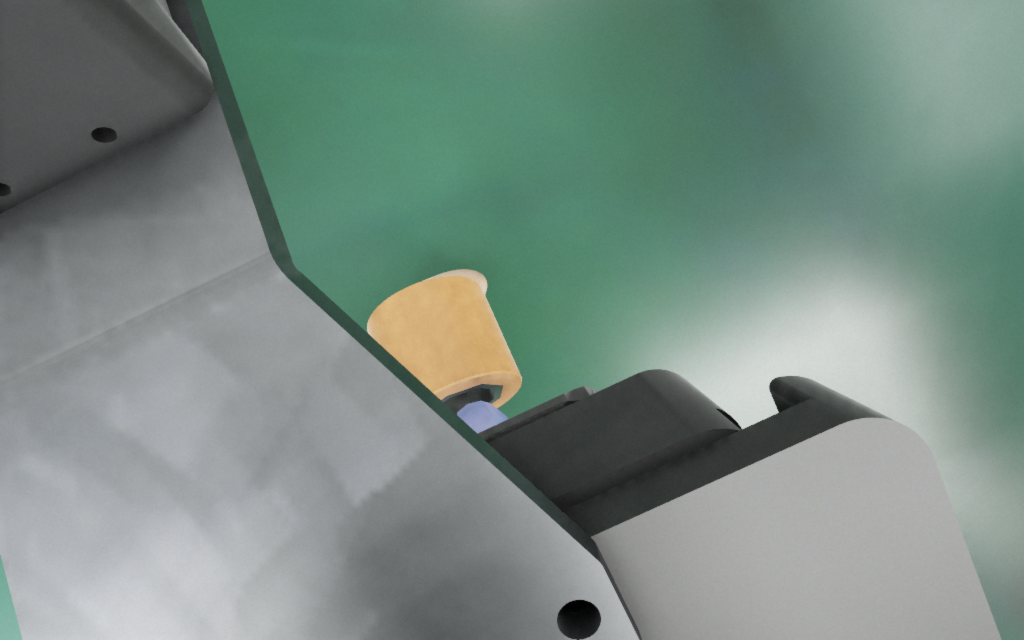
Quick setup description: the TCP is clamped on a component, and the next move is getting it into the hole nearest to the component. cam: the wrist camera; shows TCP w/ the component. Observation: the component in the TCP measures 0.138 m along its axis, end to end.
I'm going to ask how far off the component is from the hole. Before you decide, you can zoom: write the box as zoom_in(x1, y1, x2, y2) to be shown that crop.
zoom_in(420, 340, 550, 470)
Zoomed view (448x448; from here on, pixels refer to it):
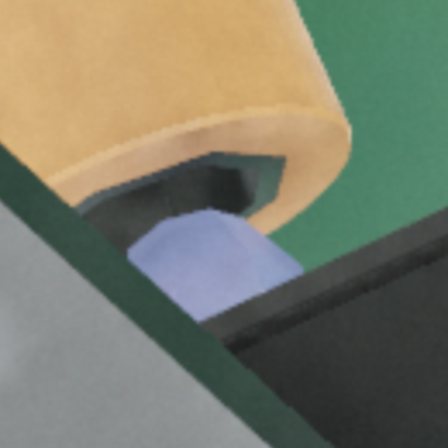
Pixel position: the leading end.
(187, 246)
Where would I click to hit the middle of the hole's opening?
(148, 225)
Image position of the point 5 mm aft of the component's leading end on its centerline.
(205, 299)
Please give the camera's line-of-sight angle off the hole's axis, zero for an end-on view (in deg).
72
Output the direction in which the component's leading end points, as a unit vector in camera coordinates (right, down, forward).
[-0.31, -0.72, 0.61]
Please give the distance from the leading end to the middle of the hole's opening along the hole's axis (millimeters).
2.3
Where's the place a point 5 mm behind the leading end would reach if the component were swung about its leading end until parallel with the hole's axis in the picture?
(210, 304)
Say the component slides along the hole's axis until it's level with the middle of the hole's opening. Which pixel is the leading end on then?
(177, 220)
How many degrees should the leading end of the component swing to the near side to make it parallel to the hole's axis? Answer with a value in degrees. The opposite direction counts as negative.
14
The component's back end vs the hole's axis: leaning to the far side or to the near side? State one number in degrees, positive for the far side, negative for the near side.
-14
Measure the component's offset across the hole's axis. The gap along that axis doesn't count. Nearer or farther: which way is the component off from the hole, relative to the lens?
Farther
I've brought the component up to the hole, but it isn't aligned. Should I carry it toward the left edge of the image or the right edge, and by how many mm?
The left edge, 2.2 mm
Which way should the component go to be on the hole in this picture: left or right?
left
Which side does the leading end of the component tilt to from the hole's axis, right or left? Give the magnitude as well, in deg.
3° right
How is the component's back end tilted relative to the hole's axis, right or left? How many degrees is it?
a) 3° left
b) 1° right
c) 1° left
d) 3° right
a
